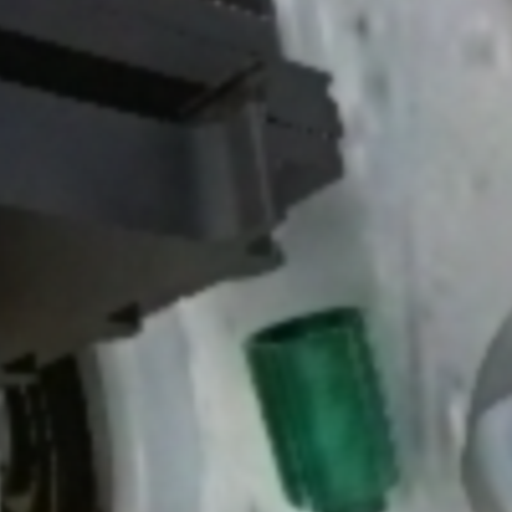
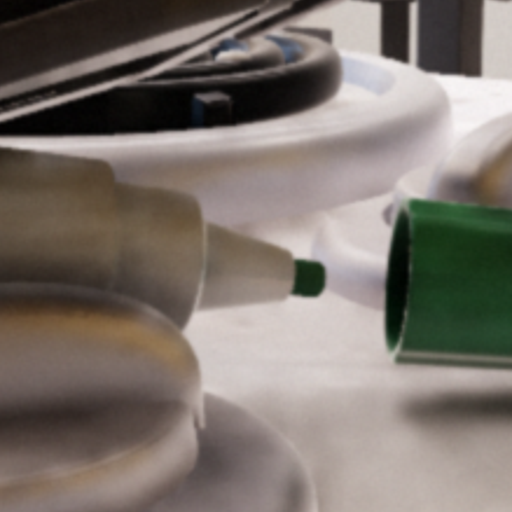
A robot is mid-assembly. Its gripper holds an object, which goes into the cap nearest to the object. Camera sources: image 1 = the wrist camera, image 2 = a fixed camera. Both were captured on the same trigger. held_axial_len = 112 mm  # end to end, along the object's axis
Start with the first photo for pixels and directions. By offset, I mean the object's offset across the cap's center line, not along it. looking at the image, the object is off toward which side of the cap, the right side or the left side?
the left side

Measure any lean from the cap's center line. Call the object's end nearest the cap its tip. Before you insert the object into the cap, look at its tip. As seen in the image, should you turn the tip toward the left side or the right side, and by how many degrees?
The left side, 12 degrees

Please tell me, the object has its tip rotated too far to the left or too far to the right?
Too far to the right.

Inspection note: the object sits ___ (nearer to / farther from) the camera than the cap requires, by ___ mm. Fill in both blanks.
Farther from, 2.5 mm

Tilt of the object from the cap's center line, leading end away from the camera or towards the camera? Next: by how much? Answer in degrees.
8° towards

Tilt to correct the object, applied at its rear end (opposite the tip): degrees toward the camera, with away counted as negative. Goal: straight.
8°

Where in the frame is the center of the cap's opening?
[304, 325]

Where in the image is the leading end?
[275, 269]

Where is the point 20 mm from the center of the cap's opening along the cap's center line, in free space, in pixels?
[267, 177]

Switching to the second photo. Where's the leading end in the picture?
[321, 280]

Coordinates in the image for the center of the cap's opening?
[397, 280]

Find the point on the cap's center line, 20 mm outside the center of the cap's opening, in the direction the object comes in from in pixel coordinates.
[194, 264]

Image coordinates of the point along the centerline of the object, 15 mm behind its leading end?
[170, 263]

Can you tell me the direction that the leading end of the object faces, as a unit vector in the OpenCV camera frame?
[0.93, 0.09, 0.36]

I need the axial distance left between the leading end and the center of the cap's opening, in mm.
7.8

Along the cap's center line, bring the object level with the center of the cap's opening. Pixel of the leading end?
[401, 286]

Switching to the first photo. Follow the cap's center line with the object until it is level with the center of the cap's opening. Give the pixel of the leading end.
[289, 325]
